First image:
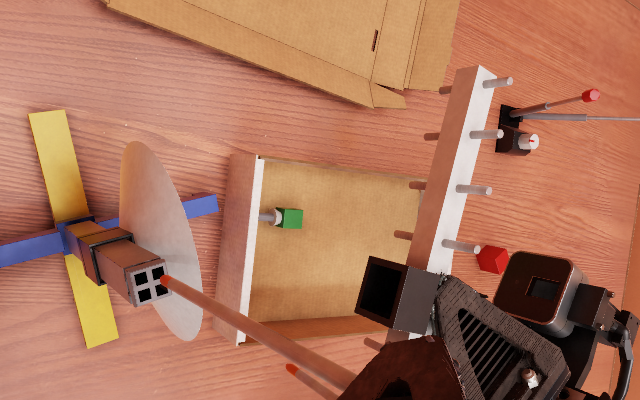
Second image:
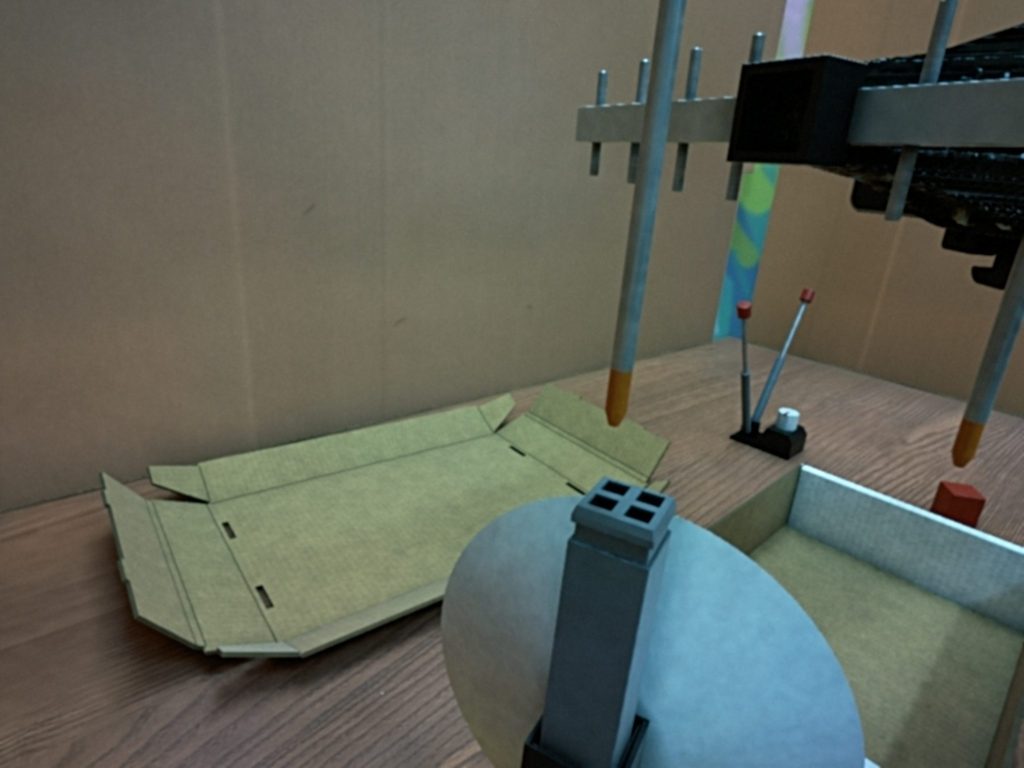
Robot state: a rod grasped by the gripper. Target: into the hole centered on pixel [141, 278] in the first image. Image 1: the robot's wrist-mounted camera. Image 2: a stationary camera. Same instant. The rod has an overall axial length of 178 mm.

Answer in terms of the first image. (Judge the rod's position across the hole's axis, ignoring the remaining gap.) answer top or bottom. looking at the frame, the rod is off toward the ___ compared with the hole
top

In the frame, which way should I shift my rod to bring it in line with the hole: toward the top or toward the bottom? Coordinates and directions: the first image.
bottom

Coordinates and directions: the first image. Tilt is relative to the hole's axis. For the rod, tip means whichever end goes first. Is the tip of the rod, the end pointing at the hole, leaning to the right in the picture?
No

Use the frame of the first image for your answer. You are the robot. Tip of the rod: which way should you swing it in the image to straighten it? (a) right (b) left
a

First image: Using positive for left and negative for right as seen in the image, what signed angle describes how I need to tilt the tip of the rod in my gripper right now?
-2°

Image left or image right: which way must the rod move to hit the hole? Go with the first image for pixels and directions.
Image left
